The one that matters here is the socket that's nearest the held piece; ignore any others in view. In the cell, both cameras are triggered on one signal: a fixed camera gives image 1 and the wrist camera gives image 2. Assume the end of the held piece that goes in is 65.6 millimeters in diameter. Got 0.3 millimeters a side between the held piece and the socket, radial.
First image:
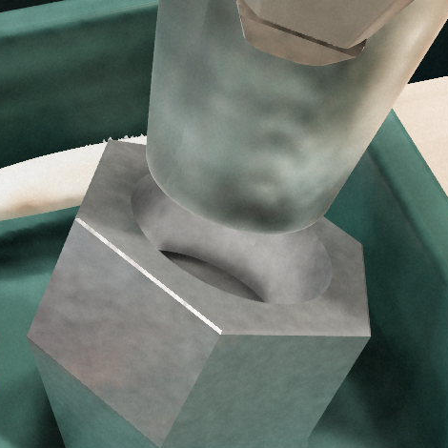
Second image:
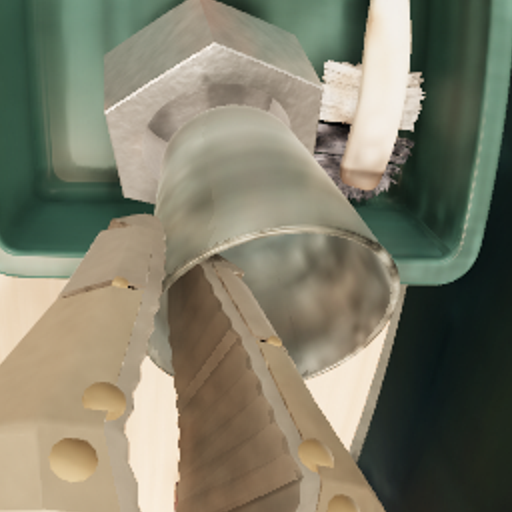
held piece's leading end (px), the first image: (237, 179)
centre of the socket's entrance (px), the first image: (234, 232)
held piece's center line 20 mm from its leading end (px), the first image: (257, 121)
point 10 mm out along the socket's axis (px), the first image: (248, 205)
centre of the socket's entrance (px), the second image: (218, 145)
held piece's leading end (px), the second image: (229, 162)
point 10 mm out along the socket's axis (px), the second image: (221, 161)
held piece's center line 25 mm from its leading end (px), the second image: (241, 202)
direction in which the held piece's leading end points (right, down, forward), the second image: [-0.06, -0.72, 0.69]
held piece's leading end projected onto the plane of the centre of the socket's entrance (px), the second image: (222, 134)
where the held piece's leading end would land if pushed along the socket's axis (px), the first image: (214, 226)

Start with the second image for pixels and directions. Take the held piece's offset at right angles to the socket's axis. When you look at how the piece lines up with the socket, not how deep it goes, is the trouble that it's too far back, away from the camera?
No

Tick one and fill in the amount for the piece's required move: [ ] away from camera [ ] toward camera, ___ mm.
Away from camera, 6 mm

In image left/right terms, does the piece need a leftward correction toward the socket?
Yes

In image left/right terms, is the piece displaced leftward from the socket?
No

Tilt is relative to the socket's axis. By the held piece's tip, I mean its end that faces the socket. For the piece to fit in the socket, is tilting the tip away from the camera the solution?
No

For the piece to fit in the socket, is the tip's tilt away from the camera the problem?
Yes

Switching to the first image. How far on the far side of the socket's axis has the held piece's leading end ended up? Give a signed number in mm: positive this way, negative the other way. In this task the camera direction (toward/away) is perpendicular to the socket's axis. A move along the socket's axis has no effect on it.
-2
